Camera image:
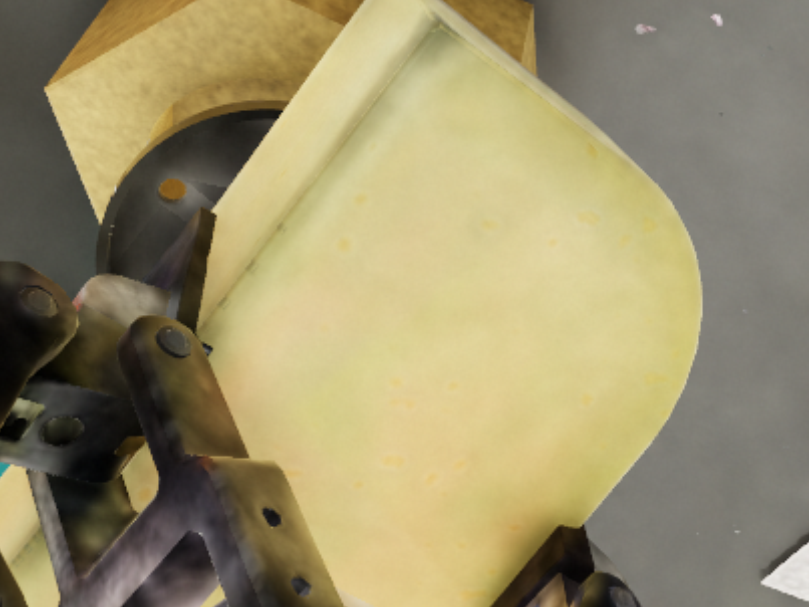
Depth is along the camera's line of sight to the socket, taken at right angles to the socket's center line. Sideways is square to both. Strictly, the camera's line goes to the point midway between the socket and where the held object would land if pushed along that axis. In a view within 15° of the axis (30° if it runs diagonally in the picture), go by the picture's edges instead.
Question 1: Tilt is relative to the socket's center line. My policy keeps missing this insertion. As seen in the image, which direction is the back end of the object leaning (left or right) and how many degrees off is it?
Right, 9 degrees
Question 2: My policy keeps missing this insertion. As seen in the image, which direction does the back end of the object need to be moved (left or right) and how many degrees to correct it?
Left, 9 degrees
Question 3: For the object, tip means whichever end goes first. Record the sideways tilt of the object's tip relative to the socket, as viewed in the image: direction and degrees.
Left, 9°
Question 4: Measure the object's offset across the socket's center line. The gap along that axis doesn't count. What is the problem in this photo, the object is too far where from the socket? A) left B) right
A
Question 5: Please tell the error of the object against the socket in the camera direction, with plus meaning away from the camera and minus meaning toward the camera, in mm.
-3 mm
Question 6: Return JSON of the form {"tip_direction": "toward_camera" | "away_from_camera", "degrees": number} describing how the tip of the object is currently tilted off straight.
{"tip_direction": "away_from_camera", "degrees": 27}
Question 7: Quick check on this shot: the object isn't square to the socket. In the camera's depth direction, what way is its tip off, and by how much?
Away from the camera, 27°
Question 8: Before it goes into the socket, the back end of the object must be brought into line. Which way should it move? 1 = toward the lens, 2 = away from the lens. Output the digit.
2
